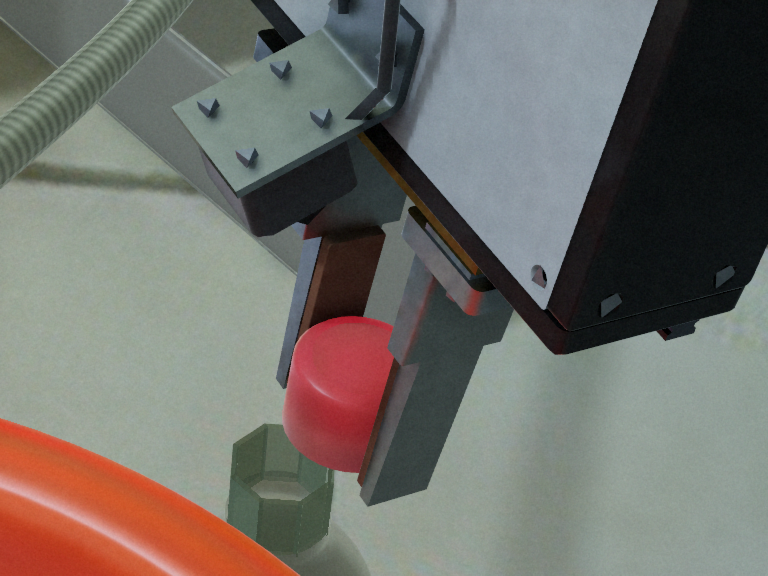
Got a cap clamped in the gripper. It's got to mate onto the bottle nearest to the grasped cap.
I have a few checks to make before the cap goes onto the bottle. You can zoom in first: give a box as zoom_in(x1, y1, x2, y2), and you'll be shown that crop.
zoom_in(200, 206, 570, 576)
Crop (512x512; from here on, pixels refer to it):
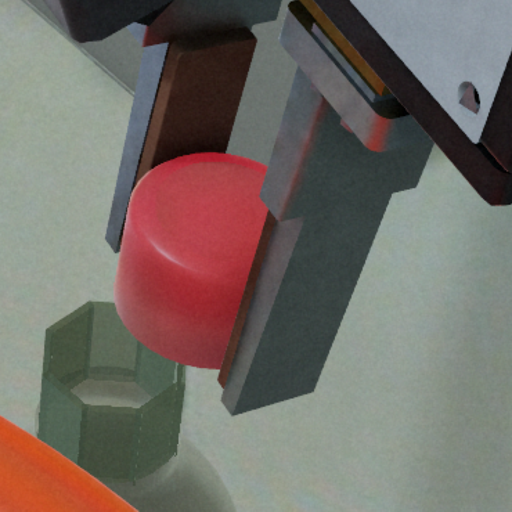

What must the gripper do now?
Swing the cap's back end 4° to the left and 4° nearer to the camera, pivoting on its leading end. Move the cap 14.1 mm to the left and 4.9 mm nearer to the camera. Then push it straight on.
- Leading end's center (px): (204, 308)
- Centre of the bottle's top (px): (115, 356)
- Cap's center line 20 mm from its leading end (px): (222, 223)
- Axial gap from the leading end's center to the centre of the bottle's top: 9.4 mm
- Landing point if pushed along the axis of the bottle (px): (199, 344)
